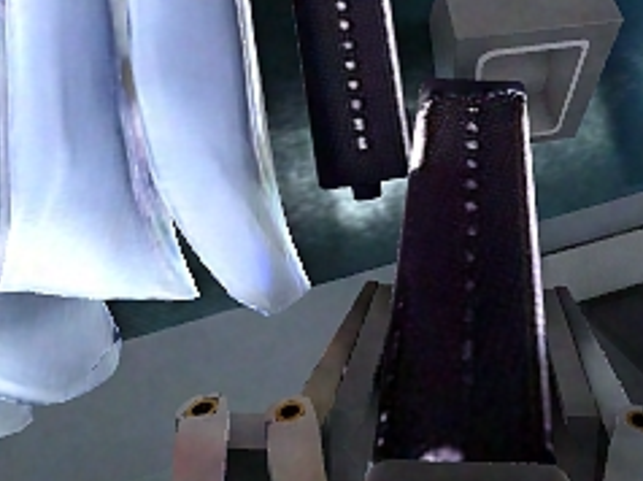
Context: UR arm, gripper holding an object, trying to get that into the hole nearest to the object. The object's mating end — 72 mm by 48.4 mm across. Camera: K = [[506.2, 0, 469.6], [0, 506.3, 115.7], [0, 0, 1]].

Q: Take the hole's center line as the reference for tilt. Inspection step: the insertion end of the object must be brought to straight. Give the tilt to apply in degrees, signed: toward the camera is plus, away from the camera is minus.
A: 12.9°
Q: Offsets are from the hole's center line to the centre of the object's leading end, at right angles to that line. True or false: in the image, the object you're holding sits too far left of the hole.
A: True
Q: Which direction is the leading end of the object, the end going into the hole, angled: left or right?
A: right
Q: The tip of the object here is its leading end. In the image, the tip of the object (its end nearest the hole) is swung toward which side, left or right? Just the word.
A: right
